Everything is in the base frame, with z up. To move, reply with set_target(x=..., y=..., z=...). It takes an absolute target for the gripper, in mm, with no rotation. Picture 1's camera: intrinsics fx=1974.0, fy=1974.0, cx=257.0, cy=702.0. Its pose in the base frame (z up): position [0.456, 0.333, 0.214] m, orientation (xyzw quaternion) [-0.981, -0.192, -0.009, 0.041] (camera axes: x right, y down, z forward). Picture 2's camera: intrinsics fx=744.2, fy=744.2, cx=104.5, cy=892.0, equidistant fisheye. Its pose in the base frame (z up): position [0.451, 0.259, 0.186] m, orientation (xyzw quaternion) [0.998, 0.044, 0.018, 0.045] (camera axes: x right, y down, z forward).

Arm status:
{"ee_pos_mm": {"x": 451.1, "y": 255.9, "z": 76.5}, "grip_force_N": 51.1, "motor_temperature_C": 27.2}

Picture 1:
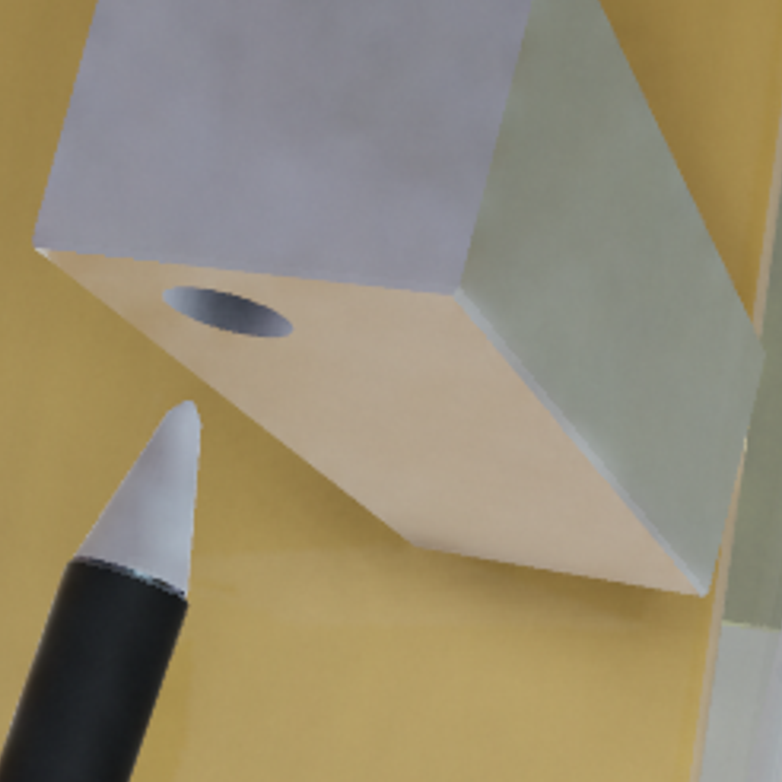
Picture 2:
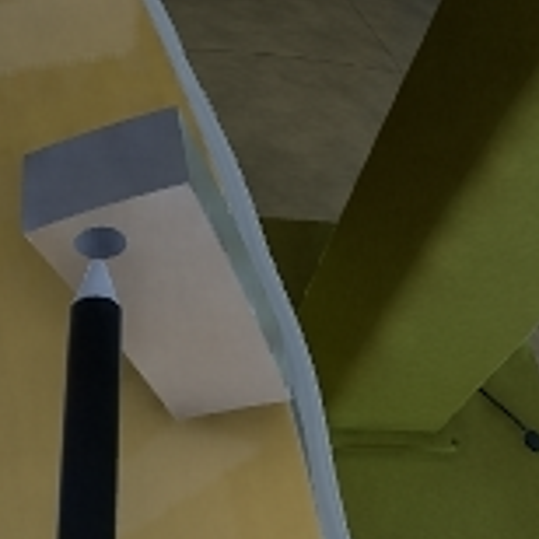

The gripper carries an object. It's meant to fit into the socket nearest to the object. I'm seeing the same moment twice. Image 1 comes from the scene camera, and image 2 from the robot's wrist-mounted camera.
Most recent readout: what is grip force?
51.1 N
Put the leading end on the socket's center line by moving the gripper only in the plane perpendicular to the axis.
set_target(x=451.9, y=256.0, z=73.3)
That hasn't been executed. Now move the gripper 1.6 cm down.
set_target(x=451.1, y=255.9, z=60.5)
